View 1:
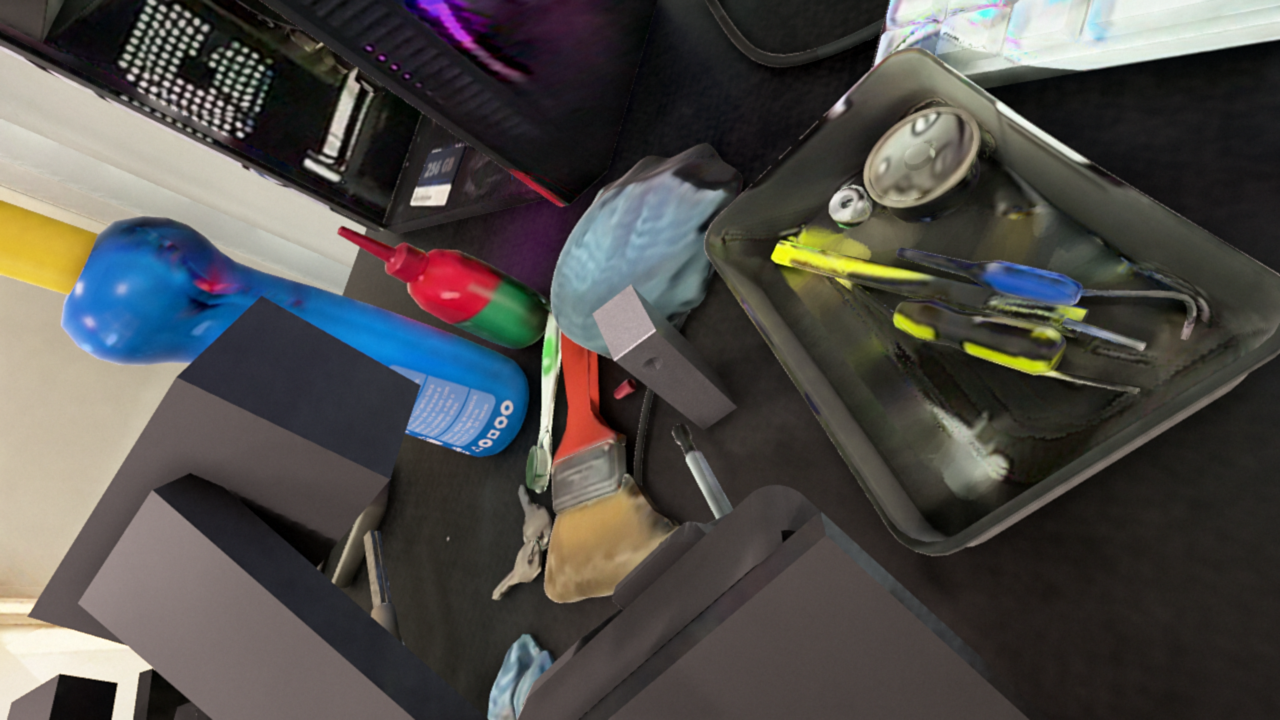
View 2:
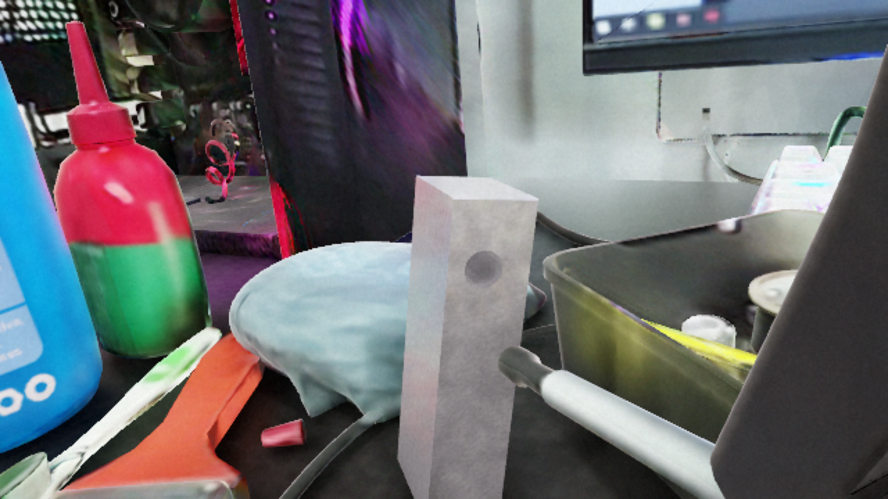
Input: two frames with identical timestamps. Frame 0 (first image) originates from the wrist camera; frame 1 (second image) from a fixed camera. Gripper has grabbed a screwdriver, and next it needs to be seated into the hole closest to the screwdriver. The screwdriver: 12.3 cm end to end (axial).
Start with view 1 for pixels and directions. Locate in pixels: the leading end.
(679, 428)

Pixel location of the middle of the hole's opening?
(652, 364)

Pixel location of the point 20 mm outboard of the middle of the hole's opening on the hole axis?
(672, 404)

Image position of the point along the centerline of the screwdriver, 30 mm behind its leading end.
(711, 489)

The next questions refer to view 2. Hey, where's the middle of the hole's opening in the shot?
(483, 269)

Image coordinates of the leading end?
(512, 361)

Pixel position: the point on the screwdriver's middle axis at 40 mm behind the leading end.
(689, 461)

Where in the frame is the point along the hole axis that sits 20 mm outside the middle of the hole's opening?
(526, 304)

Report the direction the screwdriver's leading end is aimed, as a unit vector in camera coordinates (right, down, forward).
[-0.39, -0.11, 0.91]

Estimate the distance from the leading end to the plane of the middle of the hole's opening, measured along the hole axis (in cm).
2.50 cm

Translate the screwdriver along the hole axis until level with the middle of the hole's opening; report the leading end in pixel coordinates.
(461, 308)

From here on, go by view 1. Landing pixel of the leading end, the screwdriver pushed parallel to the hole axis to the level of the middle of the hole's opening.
(654, 379)

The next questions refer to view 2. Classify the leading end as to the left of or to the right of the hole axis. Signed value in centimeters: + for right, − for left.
-0.48

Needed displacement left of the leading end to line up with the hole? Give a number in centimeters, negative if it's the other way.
-0.48

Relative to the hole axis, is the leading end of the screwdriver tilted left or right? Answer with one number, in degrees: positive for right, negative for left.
-5

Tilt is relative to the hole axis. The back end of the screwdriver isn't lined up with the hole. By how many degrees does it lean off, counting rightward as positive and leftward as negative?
+5°

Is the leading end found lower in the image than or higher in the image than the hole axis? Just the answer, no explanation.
Lower

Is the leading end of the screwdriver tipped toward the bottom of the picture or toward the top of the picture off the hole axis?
Down

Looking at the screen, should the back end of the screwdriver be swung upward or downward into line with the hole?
downward
